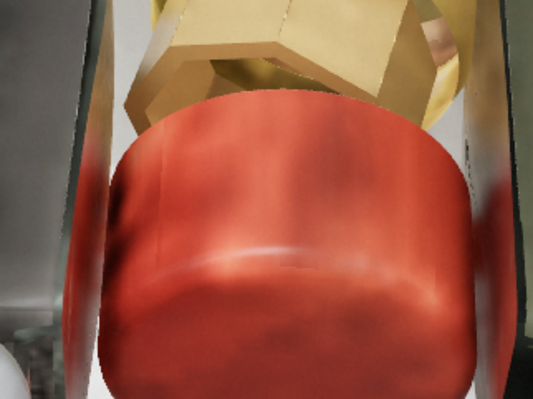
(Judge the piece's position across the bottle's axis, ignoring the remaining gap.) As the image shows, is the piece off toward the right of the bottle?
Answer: Yes

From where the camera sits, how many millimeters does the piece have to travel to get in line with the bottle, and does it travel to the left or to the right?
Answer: 3.0 mm, to the left

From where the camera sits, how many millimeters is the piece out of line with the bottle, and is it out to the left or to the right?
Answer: 3.0 mm, to the right

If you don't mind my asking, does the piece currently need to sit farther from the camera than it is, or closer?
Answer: closer

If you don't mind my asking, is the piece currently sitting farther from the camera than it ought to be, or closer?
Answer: farther

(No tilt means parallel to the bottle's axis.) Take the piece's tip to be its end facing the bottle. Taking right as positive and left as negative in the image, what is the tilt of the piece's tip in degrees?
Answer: -13°
